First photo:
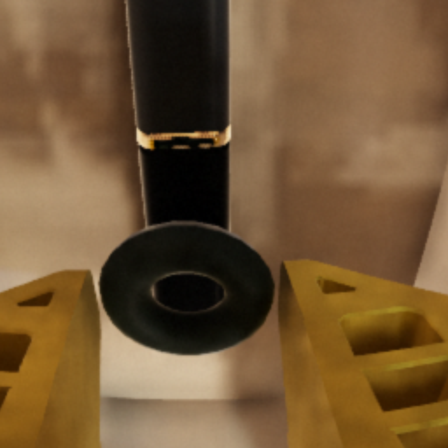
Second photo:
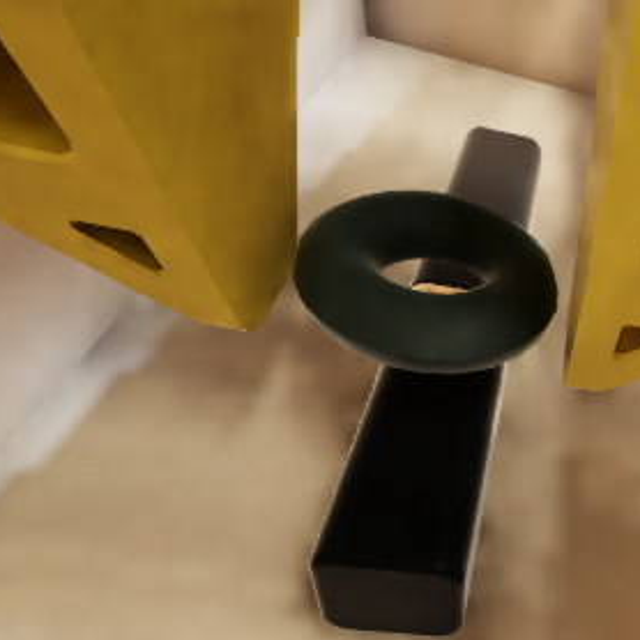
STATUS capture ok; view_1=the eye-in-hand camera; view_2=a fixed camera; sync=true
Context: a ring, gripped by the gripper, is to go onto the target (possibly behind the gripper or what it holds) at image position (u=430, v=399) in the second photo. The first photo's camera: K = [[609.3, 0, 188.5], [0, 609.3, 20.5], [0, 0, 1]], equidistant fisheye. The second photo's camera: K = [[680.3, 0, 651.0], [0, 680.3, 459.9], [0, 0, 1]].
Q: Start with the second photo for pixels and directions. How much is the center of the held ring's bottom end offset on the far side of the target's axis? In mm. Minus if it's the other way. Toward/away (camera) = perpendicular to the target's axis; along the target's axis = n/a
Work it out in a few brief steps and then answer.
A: The second photo: leading end at (432, 302), target at (430, 399)
The first photo: leading end at (187, 279), target at (188, 244)
Let g be the gap along the axis, d the offset away from the second photo's camera, and s the offset to the right in the second photo
s ≈ 0.3 mm
In the second photo it looks 10.4 mm out along the axis: 0.72 g + 0.7 d = 10.4
In the first photo it looks 5.5 mm out along the axis: 0.69 g - 0.71 d - 0.14 s = 5.5
Solving: g = 11.3 mm, d = 3.2 mm
Answer: 3.2
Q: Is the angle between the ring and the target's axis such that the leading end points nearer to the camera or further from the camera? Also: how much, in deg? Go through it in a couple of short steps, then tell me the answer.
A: If it were straight, the ring would be seen about 53° from end-on
It's seen about 55° from end-on
Its back end leans 55 - 53 = 2° further from the camera, so its leading end points nearer to the camera
Answer: nearer, 2 degrees
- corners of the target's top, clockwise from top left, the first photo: (139, 137), (228, 133), (226, 323), (157, 325)
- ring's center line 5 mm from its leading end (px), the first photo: (187, 302)
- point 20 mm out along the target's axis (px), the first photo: (190, 334)
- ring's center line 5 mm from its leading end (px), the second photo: (432, 262)
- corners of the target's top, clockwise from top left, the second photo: (412, 278), (511, 296), (457, 571), (308, 556)
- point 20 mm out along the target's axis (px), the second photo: (429, 249)
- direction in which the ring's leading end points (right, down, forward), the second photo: [-0.23, 0.68, 0.70]
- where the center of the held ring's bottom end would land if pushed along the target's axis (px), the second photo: (433, 380)
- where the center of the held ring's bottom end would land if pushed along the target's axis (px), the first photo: (186, 230)
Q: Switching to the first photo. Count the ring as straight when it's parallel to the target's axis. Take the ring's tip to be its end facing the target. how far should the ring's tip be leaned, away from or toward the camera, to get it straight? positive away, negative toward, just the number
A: -2°
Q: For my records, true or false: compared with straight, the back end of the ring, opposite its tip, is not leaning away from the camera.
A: True
